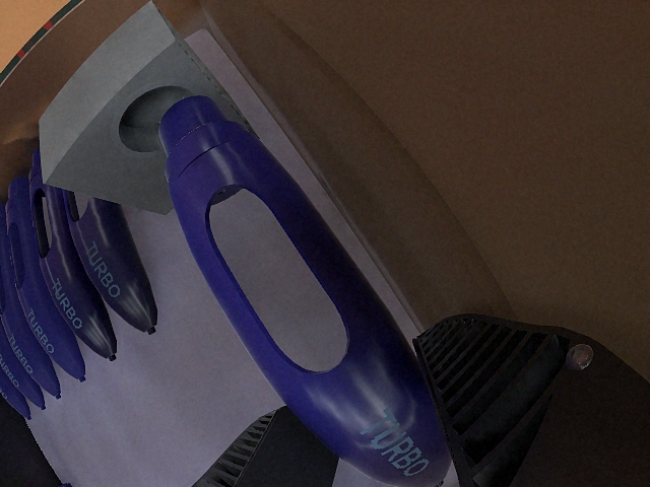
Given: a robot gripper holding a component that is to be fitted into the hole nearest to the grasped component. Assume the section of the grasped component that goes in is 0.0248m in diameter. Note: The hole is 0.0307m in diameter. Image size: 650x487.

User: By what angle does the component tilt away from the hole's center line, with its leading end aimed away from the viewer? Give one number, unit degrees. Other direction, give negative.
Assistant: 1.1
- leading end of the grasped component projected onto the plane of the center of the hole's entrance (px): [186, 116]
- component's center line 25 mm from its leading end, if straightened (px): [215, 169]
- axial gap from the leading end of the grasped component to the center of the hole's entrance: 2.7 mm

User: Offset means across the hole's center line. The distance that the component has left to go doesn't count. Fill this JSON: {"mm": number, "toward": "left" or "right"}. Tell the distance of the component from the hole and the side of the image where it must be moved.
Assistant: {"mm": 9.7, "toward": "left"}

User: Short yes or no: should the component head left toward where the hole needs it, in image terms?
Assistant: Yes
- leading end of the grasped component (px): [188, 120]
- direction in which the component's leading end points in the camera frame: [-0.56, -0.81, 0.15]
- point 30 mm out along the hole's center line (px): [188, 182]
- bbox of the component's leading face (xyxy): [157, 93, 218, 144]

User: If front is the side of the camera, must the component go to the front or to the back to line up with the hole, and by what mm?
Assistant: To the front, 4.7 mm.
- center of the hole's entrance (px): [159, 121]
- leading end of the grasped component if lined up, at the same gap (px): [161, 126]
